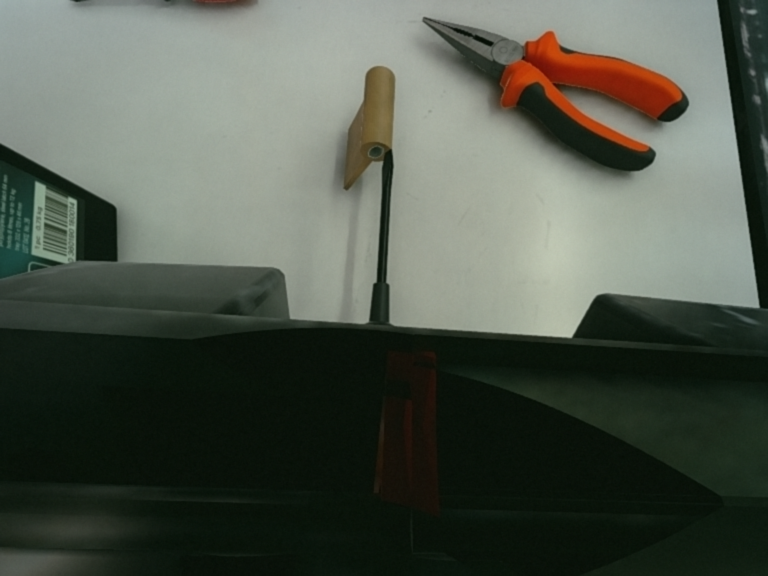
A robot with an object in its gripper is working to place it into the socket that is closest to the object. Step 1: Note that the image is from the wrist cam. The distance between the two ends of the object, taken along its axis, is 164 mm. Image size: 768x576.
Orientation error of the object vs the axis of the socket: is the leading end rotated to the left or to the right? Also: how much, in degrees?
0 degrees
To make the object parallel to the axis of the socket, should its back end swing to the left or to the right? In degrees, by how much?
0 degrees
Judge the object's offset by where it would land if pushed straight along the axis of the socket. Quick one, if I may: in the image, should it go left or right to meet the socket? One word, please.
left
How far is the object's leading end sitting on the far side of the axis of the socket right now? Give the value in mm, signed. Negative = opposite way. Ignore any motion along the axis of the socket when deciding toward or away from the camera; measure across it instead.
-3.9
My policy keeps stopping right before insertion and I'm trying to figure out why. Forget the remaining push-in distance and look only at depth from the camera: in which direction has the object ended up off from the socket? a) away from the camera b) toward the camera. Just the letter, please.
b
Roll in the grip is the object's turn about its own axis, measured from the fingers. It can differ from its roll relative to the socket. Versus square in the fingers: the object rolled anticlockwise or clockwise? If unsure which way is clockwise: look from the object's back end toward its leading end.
Clockwise
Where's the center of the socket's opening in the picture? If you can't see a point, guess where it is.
[375, 152]
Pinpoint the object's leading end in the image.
[388, 151]
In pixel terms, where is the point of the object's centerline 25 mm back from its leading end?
[385, 198]
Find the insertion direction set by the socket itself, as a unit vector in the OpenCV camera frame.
[0.05, -0.98, 0.20]
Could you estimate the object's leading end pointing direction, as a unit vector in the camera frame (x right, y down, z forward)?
[0.05, -0.98, 0.20]
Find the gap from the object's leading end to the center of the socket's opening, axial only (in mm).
1.7
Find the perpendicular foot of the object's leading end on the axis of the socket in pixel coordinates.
[375, 155]
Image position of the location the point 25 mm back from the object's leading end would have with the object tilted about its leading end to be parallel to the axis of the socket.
[386, 198]
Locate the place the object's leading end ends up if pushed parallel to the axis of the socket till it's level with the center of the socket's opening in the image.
[388, 148]
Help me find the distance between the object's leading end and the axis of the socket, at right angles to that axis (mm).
7.4
